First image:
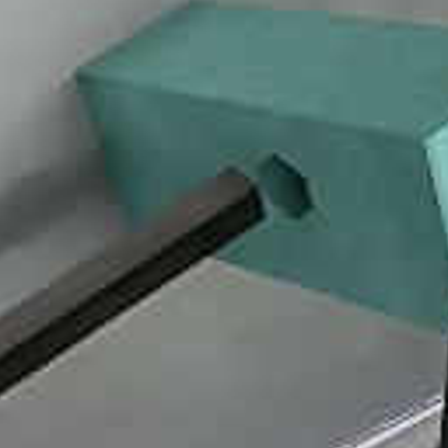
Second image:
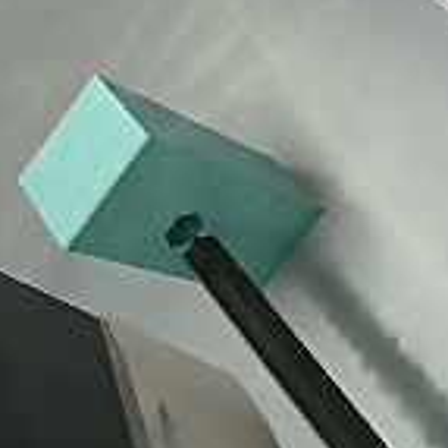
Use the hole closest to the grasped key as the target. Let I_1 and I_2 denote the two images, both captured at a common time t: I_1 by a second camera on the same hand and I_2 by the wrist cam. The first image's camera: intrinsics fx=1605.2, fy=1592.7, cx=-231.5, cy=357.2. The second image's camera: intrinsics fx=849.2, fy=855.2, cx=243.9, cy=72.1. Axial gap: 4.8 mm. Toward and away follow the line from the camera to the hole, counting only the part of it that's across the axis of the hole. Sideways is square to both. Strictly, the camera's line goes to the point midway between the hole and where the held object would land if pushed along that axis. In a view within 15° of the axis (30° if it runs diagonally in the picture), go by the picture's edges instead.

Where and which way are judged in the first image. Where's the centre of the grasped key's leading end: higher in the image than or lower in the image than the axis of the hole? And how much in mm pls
higher, 2.2 mm
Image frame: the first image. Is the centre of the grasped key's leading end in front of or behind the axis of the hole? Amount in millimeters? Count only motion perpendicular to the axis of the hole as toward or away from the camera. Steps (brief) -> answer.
The first image: leading end at (241, 196), hole at (285, 187)
The second image: leading end at (200, 250), hole at (184, 230)
Let g be the gap along the axis, d the offset away from the first image's camera, and s the offset downward in the first image
s ≈ -2.2 mm
In the first image it looks 4.9 mm out along the axis: 0.85 g + 0.53 d = 4.9
In the second image it looks -0.1 mm across the axis (right is positive): 0.8 d + 0.6 s = -0.1
Solving: g = 4.8 mm, d = 1.5 mm
=> behind, 1.5 mm
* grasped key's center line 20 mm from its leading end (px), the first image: (119, 276)
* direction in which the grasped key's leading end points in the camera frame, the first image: [0.82, -0.52, 0.25]
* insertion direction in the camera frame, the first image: [0.82, -0.52, 0.24]
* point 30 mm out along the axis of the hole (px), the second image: (264, 330)
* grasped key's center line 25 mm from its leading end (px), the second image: (267, 335)
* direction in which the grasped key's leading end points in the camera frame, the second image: [-0.55, -0.50, 0.67]
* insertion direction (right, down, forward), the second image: [-0.55, -0.51, 0.66]
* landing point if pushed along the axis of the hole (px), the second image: (188, 236)
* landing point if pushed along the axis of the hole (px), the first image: (269, 177)
